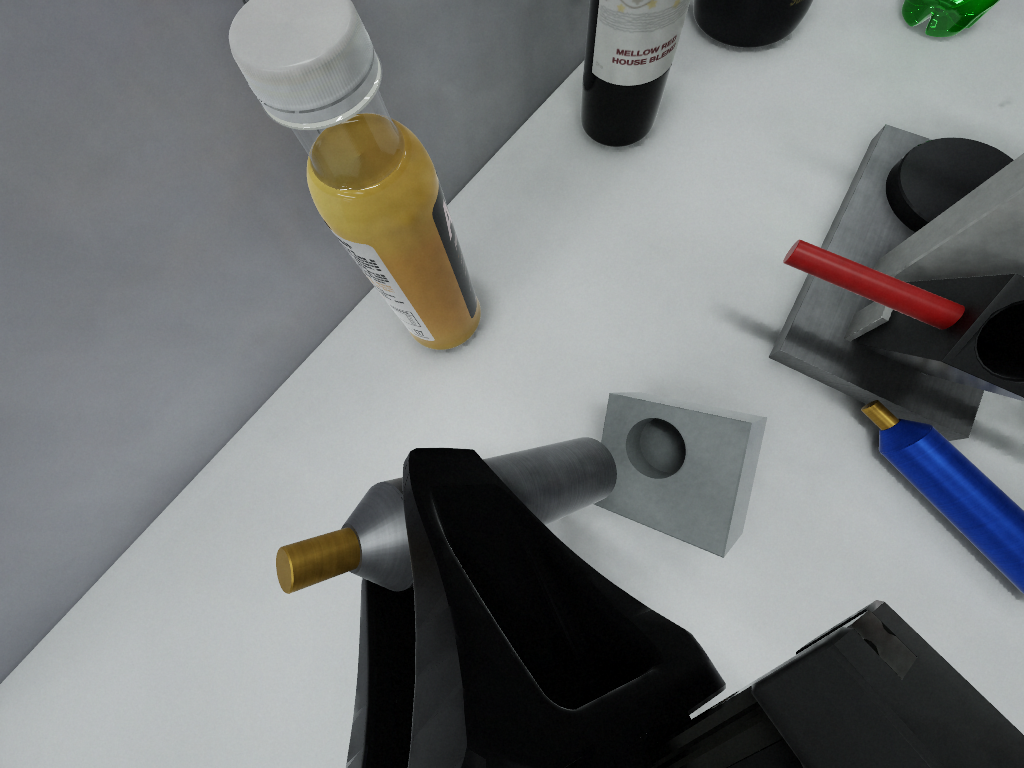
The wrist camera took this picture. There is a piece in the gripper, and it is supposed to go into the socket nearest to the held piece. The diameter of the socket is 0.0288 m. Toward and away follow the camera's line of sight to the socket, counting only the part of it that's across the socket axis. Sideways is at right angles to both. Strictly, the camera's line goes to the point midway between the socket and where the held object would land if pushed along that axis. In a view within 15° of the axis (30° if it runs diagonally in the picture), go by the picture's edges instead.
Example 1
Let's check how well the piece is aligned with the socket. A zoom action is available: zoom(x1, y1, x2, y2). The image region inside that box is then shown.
zoom(460, 370, 690, 600)
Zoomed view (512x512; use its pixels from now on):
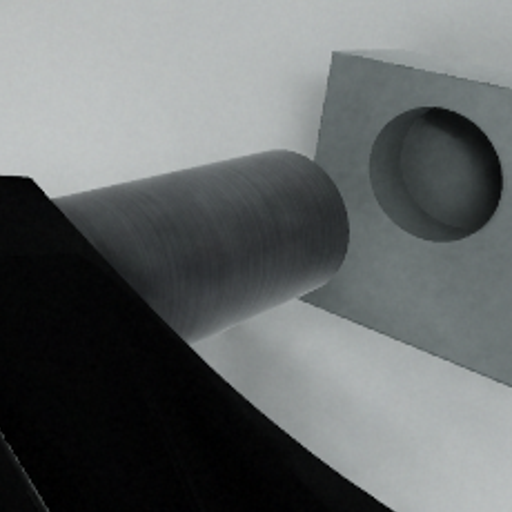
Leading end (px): (288, 219)
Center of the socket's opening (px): (432, 174)
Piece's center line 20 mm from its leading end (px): (229, 238)
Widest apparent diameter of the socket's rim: 141 px
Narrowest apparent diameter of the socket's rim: 127 px
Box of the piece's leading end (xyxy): [230, 148, 352, 290]
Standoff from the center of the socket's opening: 33.1 mm
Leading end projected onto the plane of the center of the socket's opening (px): (361, 197)
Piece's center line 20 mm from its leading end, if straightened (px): (233, 235)
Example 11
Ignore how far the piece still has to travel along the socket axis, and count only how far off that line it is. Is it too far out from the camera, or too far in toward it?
Too far out from the camera, 17.6 mm.
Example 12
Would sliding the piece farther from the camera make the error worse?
Yes
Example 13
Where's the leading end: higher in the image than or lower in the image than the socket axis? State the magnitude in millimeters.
0.3 mm lower
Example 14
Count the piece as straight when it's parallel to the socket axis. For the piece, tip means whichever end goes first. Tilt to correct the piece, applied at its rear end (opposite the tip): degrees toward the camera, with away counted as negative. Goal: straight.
3°
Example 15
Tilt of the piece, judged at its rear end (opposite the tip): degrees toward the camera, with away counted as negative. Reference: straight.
-3°
